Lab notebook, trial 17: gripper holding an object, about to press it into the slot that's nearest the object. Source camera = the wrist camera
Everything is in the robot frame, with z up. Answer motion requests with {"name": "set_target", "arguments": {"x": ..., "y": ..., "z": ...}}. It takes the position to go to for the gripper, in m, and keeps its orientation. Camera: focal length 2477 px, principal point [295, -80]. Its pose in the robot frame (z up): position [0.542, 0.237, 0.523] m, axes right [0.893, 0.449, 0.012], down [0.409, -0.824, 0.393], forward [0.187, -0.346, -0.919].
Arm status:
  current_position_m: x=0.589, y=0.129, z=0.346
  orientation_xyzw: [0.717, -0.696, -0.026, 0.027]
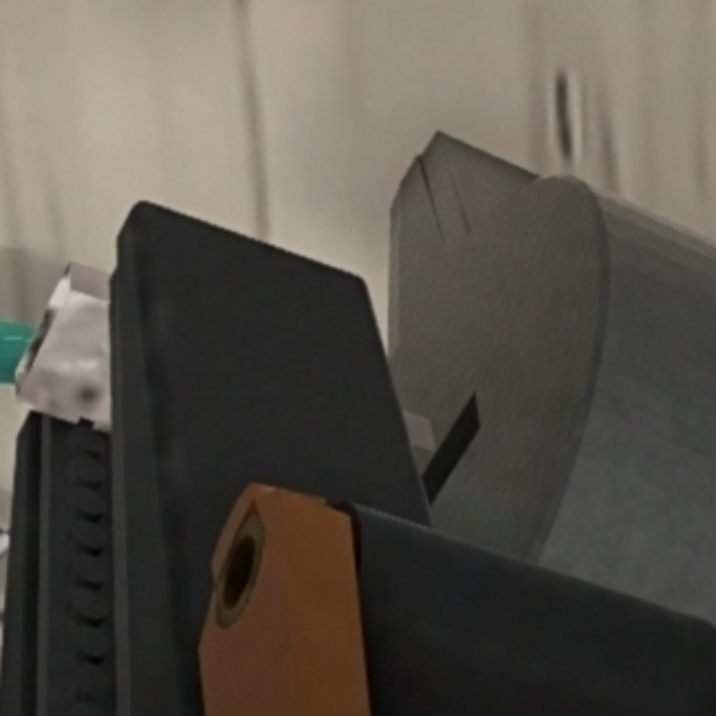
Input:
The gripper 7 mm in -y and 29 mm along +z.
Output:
{"name": "set_target", "arguments": {"x": 0.589, "y": 0.122, "z": 0.375}}
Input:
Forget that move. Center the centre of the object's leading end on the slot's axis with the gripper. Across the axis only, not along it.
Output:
{"name": "set_target", "arguments": {"x": 0.589, "y": 0.128, "z": 0.346}}
